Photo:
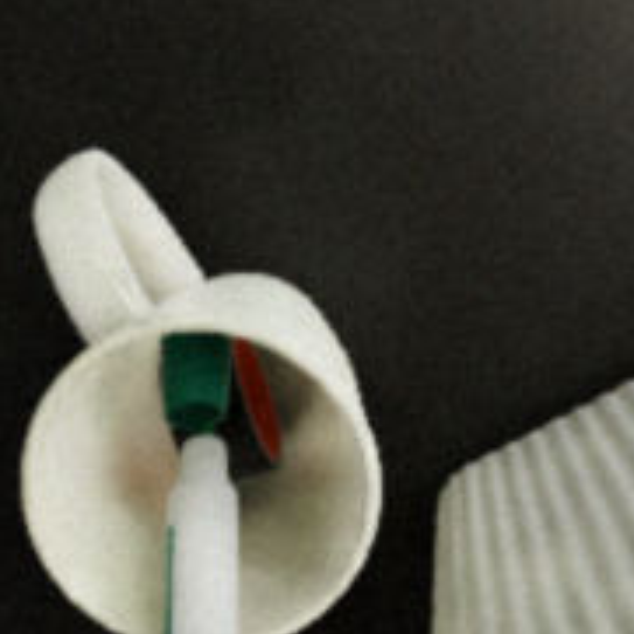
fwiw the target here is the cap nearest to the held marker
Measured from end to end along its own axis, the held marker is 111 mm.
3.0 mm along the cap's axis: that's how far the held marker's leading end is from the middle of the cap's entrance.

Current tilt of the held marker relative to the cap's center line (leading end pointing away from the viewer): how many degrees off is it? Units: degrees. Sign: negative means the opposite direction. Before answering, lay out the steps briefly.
If it were straight, the held marker would be seen about 62° from end-on
It's seen about 56° from end-on
Its rear end leans 62 - 56 = 6° toward the viewer, so its leading end points away from the viewer
=> 6
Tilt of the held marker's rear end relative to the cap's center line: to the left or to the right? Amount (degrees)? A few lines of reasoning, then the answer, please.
Leading end at (204, 422)
50 mm back along its center line: (201, 602)
If it were straight, that would be at (197, 608)
The difference has a component of 2.9 px to the right
At about 4.04 px/mm, that's 2.9 / 4.04 = 0.7 mm
Its rear end leans asin(0.7 / 50) = 1° that way, so its leading end points to the left
=> right, 1 degree
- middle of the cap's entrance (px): (195, 415)
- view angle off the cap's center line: 62 degrees
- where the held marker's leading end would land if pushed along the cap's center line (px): (204, 411)
